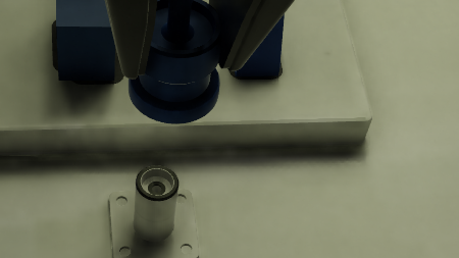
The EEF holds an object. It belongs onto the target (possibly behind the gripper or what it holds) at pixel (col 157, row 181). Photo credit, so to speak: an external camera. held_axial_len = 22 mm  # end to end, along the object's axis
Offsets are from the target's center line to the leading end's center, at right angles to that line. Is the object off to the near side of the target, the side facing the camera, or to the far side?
near

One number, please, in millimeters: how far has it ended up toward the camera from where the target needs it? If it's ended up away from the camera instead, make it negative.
+4.7 mm

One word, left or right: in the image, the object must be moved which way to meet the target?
left

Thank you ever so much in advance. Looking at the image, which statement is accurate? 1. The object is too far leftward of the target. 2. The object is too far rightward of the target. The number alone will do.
2

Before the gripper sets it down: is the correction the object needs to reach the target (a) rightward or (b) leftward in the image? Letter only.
b
